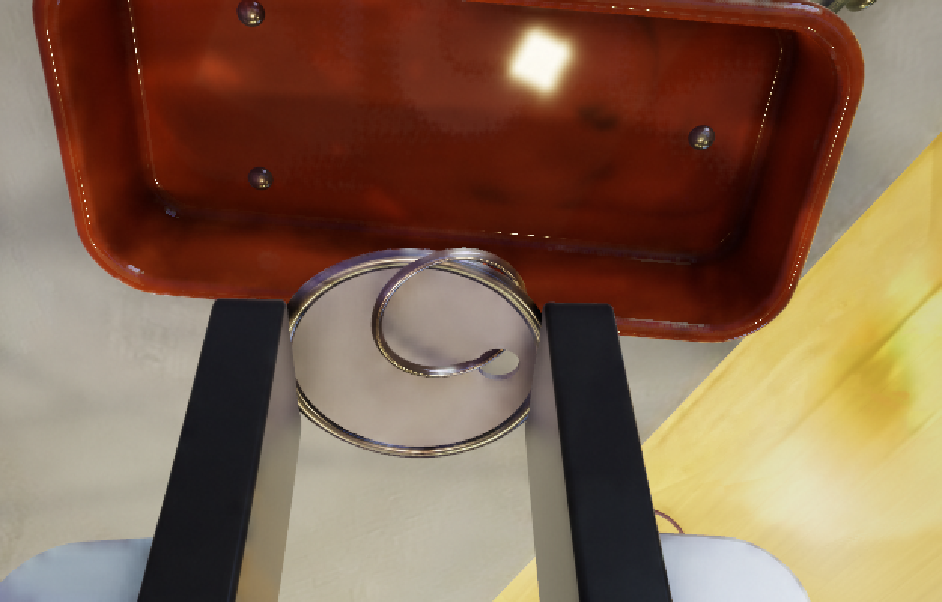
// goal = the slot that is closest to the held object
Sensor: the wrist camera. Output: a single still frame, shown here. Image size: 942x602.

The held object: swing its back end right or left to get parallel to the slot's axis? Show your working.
Leading end at (423, 349)
10 mm back along its center line: (422, 417)
If it were straight, that would be at (414, 410)
The difference has a component of 9.2 px right
At about 9.9 px/mm, that's 9.2 / 9.9 = 0.9 mm
Its back end leans asin(0.9 / 10) = 5° that way, so its leading end points left
Answer: Left
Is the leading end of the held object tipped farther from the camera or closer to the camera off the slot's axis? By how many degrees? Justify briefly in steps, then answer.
If it were straight, the held object would be seen about 38° from end-on
It's seen about 44° from end-on
Its back end leans 44 - 38 = 6° farther from the camera, so its leading end points closer to the camera
Answer: 6 degrees closer
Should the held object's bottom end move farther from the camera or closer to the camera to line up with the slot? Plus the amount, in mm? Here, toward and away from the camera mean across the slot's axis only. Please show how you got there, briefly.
Leading end at (423, 349), slot at (441, 169)
Gap along the axis ≈ 27.6 mm
Pushed straight in, it lands at (442, 223)
Its miss has a component of 53.1 px farther from the camera
Scale that way ≈ 6.68 px/mm
Offset = 53.1 / 6.68 = 7.9 mm
Answer: 7.9 mm closer
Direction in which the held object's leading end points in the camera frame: [-0.04, -0.66, 0.75]
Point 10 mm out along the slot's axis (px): (435, 206)
